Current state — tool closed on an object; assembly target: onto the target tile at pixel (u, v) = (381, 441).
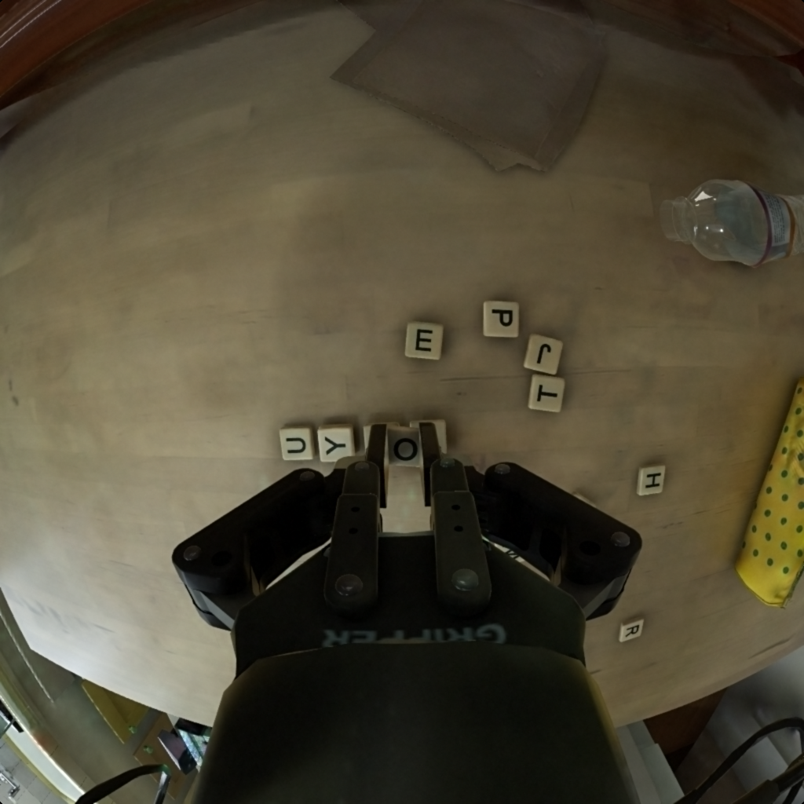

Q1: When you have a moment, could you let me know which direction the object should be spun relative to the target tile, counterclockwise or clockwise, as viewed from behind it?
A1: Counterclockwise
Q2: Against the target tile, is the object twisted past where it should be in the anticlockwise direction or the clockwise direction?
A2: clockwise
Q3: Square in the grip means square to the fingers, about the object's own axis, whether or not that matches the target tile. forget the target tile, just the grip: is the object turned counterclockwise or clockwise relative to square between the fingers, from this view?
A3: clockwise
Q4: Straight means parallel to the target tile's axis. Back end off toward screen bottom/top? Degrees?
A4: Toward screen bottom, 14°
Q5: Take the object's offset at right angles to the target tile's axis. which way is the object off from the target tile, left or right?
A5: right
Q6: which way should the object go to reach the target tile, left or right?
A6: left
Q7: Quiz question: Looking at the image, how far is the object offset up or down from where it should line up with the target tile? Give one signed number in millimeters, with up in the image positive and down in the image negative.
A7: +5 mm
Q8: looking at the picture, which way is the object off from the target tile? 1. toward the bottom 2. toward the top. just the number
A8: 2
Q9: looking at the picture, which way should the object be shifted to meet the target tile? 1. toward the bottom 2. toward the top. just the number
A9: 1
